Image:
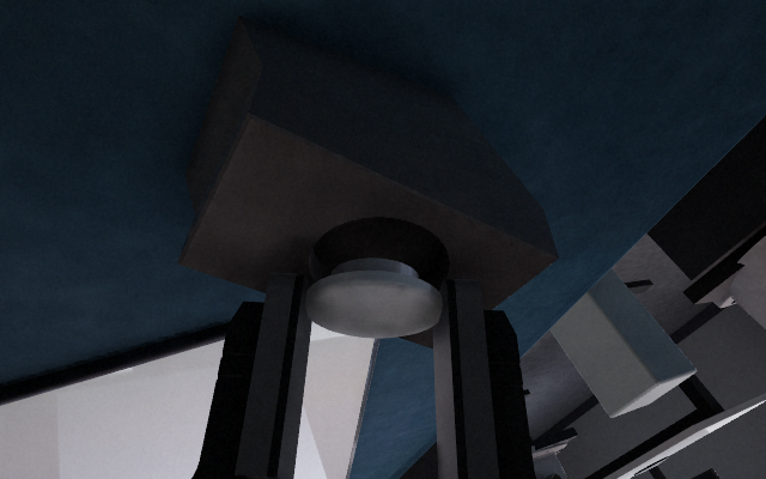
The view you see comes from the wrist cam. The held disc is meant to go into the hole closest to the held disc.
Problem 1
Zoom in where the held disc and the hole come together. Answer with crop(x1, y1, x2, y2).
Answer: crop(190, 140, 500, 450)
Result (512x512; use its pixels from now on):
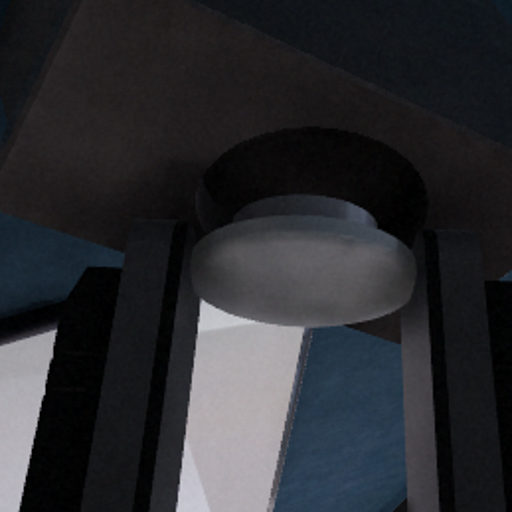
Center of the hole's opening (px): (311, 210)
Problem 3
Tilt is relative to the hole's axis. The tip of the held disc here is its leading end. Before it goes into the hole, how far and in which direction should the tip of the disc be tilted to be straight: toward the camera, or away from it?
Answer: 13° away from the camera
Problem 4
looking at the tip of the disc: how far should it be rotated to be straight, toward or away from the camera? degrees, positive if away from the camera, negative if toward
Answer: +13°
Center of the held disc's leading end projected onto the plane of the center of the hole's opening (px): (305, 212)
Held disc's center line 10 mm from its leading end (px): (302, 301)
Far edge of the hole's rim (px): (310, 278)
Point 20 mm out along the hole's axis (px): (311, 341)
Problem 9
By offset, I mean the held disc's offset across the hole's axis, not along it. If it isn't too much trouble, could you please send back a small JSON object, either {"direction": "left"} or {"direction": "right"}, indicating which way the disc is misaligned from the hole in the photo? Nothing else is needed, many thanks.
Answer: {"direction": "left"}
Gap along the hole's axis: 2.9 mm
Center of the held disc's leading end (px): (304, 229)
